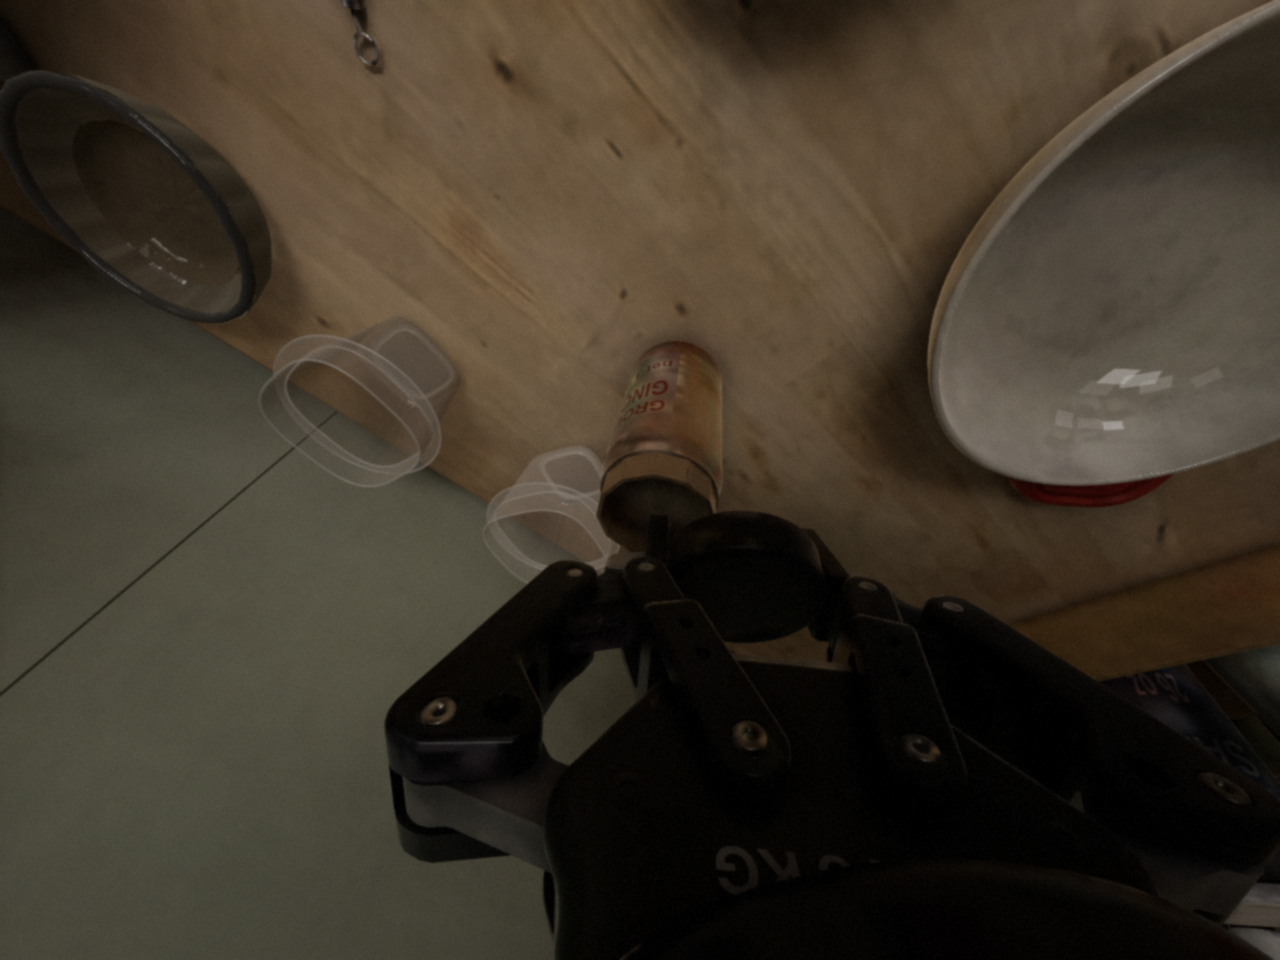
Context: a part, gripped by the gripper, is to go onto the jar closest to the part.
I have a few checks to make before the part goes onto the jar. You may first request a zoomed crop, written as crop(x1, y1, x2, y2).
crop(500, 340, 950, 790)
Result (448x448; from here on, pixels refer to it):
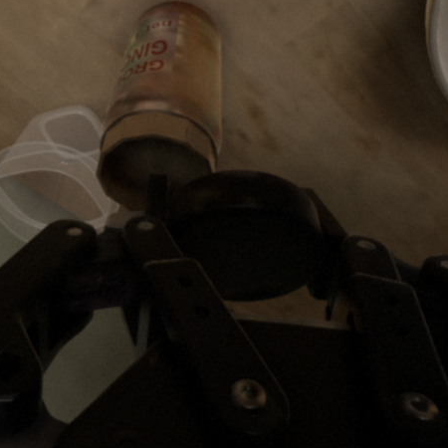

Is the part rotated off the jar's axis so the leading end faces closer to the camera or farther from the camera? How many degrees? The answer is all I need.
farther, 0.6°

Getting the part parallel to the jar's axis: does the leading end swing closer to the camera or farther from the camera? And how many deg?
closer, 0.6°

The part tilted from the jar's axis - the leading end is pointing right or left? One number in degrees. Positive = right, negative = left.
-0.9

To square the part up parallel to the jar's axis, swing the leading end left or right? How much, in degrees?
right, 0.9°

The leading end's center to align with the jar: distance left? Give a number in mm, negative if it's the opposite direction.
+28.3

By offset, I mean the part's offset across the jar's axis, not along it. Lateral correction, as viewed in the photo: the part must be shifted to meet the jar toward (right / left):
Left

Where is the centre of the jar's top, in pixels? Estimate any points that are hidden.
[155, 178]

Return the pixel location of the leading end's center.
[238, 221]

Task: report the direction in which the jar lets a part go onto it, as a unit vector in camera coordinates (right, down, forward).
[0.12, -0.67, 0.74]

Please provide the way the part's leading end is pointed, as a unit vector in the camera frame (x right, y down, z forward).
[0.11, -0.66, 0.75]

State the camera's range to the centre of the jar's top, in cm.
15.7 cm

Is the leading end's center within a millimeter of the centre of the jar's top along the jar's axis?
no

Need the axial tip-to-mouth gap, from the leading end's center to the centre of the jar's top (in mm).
15.9 mm

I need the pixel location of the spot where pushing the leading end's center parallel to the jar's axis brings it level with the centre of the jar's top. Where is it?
[236, 185]

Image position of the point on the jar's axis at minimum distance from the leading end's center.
[150, 213]
